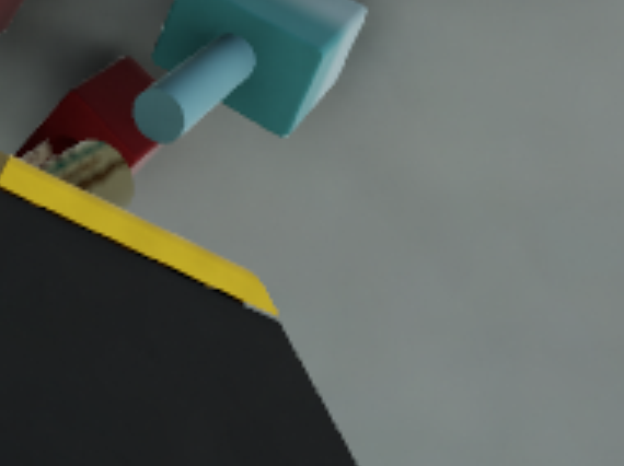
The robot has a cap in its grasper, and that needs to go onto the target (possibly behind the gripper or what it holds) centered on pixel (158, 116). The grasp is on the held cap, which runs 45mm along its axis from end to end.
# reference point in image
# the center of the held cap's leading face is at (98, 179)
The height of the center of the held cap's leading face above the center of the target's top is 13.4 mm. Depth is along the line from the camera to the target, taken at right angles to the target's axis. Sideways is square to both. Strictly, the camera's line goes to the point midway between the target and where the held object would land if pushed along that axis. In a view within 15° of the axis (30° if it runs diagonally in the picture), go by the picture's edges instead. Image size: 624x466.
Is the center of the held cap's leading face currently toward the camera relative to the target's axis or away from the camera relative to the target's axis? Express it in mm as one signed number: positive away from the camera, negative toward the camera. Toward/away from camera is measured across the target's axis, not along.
8.3
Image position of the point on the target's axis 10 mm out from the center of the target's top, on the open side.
(134, 135)
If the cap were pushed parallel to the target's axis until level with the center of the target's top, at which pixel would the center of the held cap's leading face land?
(132, 150)
